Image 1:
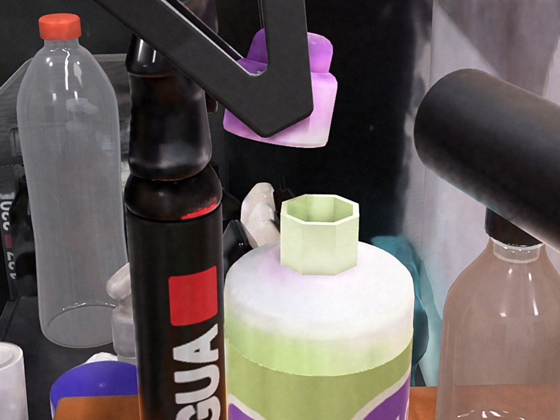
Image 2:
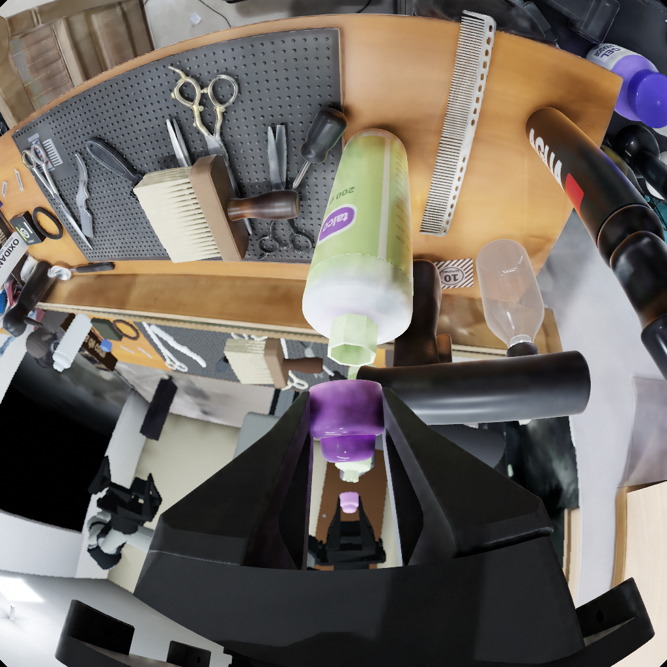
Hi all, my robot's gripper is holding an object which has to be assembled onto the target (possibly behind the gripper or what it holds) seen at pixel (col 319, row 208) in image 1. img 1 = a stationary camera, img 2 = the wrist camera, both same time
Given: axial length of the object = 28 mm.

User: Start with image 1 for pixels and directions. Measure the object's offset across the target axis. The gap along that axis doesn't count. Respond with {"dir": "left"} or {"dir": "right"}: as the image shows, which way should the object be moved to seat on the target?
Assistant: {"dir": "right"}
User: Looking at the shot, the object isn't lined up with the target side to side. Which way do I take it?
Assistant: Right
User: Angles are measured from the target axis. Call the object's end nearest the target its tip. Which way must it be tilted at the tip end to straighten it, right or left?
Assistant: right
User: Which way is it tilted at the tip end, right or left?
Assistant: left
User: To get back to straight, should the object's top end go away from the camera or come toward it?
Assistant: Toward
